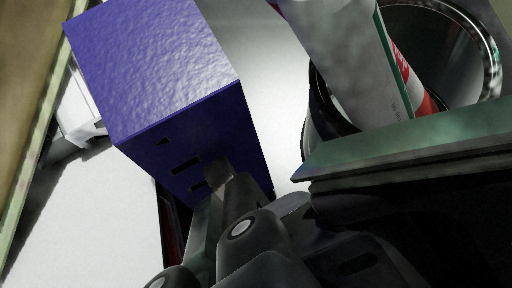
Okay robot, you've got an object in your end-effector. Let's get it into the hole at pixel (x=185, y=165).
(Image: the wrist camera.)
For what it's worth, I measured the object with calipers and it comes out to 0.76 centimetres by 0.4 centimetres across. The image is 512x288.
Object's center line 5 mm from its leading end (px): (221, 177)
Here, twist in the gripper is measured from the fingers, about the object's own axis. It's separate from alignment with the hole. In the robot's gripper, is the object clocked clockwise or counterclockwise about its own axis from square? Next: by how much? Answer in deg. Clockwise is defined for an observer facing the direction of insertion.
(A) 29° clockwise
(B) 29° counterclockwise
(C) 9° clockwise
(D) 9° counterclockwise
D
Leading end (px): (212, 162)
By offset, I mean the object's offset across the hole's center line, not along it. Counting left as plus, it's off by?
-7.2 mm
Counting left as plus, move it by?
7.2 mm
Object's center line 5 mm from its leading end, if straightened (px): (220, 177)
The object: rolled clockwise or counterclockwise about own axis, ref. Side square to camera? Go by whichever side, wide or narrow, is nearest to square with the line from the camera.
Counterclockwise
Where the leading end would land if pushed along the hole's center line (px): (207, 152)
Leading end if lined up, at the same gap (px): (190, 175)
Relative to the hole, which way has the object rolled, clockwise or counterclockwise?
Counterclockwise
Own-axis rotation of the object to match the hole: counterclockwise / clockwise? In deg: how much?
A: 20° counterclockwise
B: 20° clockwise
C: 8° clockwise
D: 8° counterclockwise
B
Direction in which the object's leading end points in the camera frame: [-0.53, -0.82, 0.20]
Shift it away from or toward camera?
Away
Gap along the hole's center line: 3.2 mm
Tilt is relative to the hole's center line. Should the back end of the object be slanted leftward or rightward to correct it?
It should be slanted leftward.
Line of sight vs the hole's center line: 68°
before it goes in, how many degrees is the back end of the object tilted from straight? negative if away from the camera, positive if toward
-8°
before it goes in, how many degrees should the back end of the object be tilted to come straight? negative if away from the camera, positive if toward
+8°
